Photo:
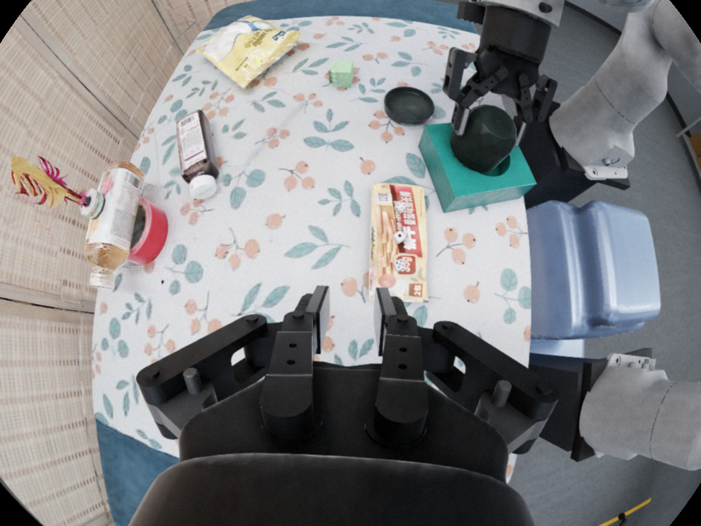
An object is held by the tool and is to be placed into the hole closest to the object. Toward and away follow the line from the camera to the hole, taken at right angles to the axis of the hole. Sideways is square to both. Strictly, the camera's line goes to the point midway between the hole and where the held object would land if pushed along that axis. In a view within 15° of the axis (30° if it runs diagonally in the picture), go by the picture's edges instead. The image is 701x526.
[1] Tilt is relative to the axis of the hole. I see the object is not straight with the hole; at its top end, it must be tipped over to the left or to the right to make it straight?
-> It must be tipped to the left.
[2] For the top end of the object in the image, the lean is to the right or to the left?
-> right
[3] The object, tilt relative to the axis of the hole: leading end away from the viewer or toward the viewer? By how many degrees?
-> 3 degrees away
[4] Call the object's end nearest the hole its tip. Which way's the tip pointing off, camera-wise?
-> Away from the camera.
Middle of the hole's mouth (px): (485, 151)
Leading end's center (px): (475, 147)
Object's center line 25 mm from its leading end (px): (483, 138)
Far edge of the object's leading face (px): (486, 131)
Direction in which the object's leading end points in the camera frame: [-0.04, 0.11, 0.99]
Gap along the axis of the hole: 4.9 mm
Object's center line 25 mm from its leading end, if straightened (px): (482, 136)
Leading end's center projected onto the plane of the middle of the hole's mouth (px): (474, 149)
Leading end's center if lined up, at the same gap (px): (486, 149)
